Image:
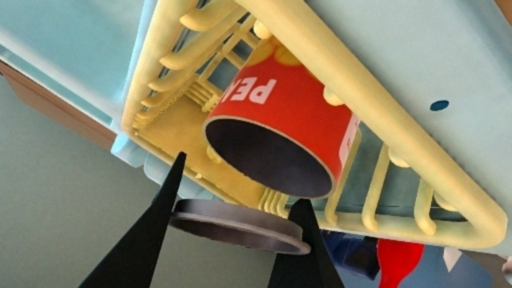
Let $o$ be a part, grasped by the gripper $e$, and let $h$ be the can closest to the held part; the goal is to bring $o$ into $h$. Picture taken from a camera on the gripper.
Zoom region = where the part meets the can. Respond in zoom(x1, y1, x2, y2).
zoom(150, 18, 420, 288)
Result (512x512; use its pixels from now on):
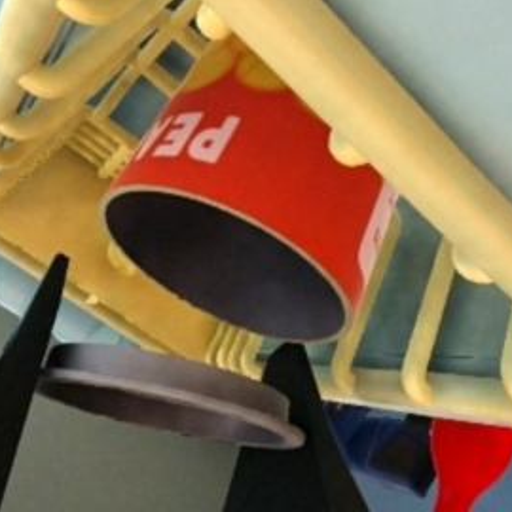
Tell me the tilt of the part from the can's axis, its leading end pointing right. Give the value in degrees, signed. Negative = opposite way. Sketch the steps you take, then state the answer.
Leading end at (169, 381)
10 mm back along its center line: (159, 423)
If it were straight, that would be at (148, 419)
The difference has a component of 11.2 px right
At about 4.32 px/mm, that's 11.2 / 4.32 = 2.6 mm
Its back end leans asin(2.6 / 10) = 15° that way, so its leading end points left
Final answer: -15
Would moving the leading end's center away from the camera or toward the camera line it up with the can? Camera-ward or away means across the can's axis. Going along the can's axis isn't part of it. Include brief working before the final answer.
Leading end at (169, 381), can at (219, 272)
Gap along the axis ≈ 23.6 mm
Pushed straight in, it lands at (212, 298)
Its miss has a component of 25.5 px away from the camera
Scale that way ≈ 1.4 px/mm
Offset = 25.5 / 1.4 = 18.2 mm
Final answer: Toward
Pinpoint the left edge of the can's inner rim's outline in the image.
(105, 213)
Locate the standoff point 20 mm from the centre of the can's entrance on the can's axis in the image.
(178, 350)
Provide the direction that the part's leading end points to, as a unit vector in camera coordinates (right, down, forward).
[0.20, -0.88, 0.42]
